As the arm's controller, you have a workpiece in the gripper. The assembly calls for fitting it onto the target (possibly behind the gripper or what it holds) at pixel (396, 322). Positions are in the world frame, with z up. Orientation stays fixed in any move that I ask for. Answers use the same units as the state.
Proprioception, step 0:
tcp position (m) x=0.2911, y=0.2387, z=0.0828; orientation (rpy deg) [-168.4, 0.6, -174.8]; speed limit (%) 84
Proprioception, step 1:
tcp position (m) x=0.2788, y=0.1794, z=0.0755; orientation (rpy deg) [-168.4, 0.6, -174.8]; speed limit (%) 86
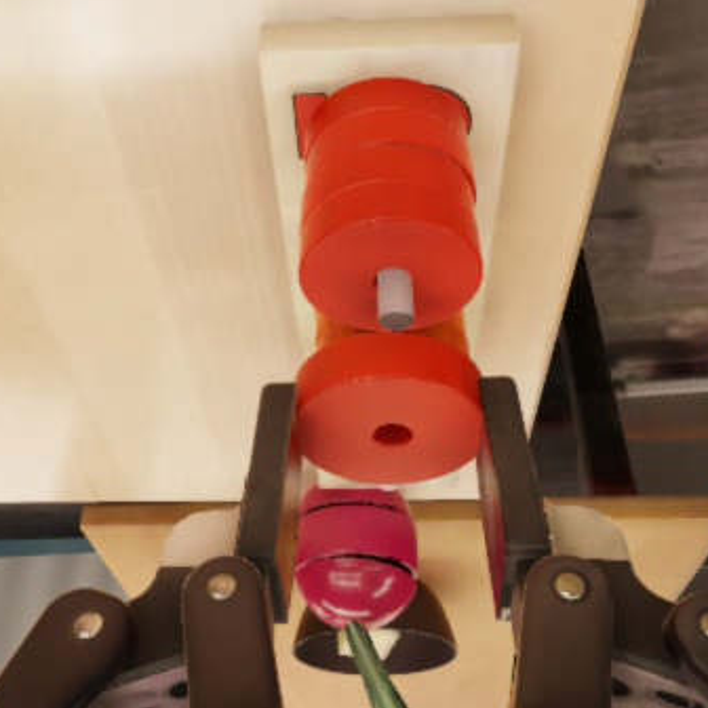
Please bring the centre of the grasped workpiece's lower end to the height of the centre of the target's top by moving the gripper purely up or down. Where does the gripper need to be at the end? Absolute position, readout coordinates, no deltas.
x=0.2788, y=0.1794, z=0.0663
